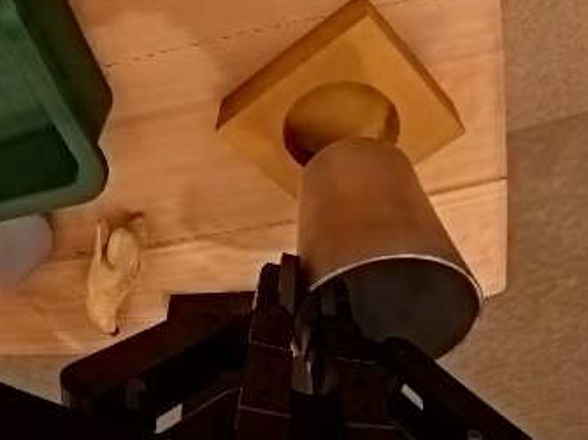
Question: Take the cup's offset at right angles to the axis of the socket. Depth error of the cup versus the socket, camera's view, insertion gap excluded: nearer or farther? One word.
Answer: farther

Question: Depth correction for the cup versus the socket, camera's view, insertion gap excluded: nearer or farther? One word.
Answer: nearer

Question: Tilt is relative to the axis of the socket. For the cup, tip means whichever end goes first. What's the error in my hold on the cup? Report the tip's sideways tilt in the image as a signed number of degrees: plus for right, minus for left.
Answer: -2°

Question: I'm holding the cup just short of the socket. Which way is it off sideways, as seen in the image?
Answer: Right.

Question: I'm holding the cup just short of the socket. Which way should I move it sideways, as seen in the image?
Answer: Left.

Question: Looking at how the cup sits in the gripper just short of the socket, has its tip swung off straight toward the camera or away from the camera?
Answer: Its tip has swung 6° away from the camera.
